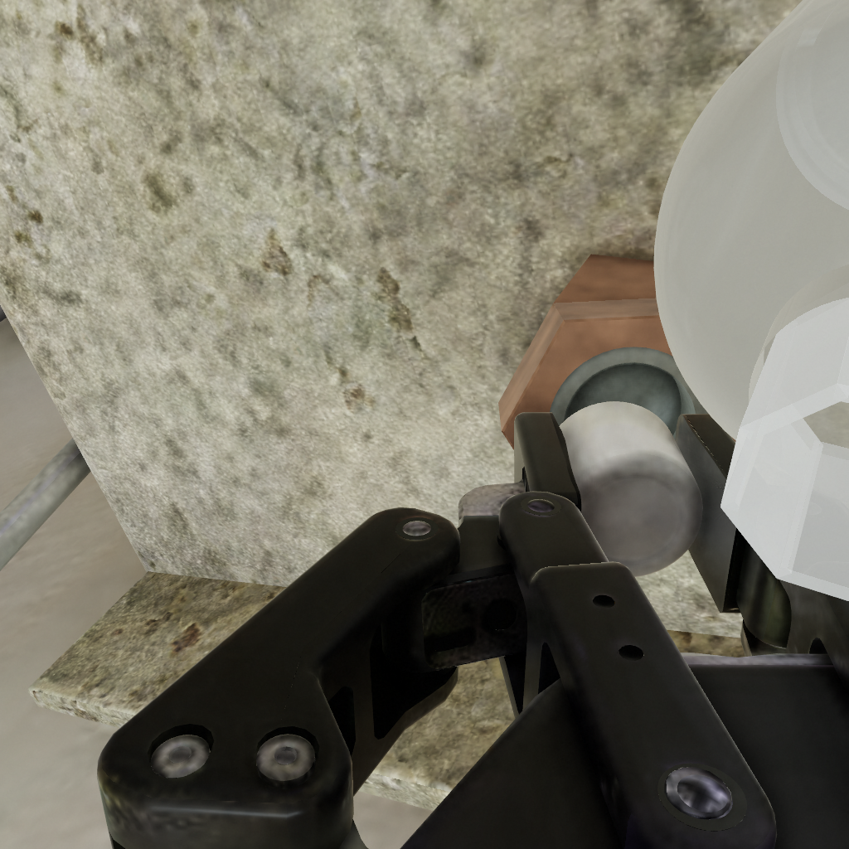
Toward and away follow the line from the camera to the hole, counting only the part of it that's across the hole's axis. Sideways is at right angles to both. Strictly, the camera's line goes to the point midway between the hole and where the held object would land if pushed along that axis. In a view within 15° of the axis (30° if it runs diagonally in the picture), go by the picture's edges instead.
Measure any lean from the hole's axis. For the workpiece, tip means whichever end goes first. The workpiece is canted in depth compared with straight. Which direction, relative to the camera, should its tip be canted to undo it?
Away from the camera

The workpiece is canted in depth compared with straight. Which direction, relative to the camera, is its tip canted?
Toward the camera

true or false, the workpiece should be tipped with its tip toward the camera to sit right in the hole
false

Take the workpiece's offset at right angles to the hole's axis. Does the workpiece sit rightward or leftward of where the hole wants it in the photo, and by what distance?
Leftward, 7.1 mm
